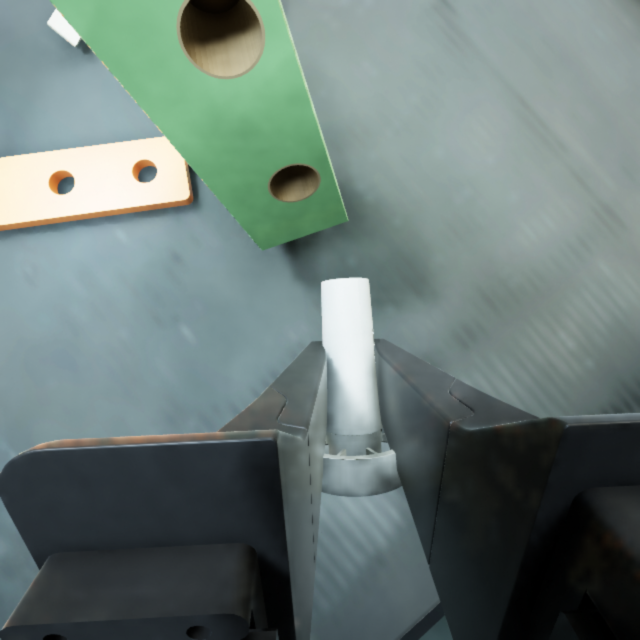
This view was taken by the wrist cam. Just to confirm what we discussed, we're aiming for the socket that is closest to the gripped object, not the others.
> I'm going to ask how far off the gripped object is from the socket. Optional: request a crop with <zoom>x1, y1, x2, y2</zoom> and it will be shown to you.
<zoom>150, 100, 540, 490</zoom>
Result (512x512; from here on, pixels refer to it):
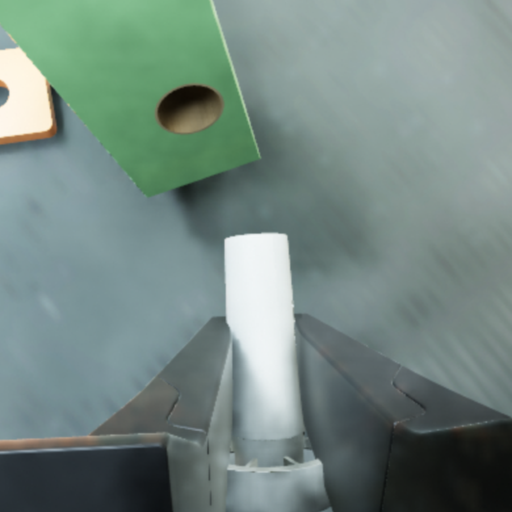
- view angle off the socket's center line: 49°
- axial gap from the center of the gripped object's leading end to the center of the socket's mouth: 36.2 mm
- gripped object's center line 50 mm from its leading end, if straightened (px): (322, 477)
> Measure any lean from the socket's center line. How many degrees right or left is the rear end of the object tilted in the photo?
11° left.
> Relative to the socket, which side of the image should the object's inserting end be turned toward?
Left
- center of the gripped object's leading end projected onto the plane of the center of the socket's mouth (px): (219, 107)
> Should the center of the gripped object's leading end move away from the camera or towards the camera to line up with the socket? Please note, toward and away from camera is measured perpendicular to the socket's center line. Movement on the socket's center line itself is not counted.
towards
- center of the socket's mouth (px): (189, 110)
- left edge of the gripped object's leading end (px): (224, 239)
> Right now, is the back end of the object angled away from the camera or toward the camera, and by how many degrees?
Away from the camera, 19 degrees
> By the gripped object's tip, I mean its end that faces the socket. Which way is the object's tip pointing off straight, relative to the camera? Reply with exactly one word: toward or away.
toward
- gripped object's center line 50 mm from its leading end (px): (268, 466)
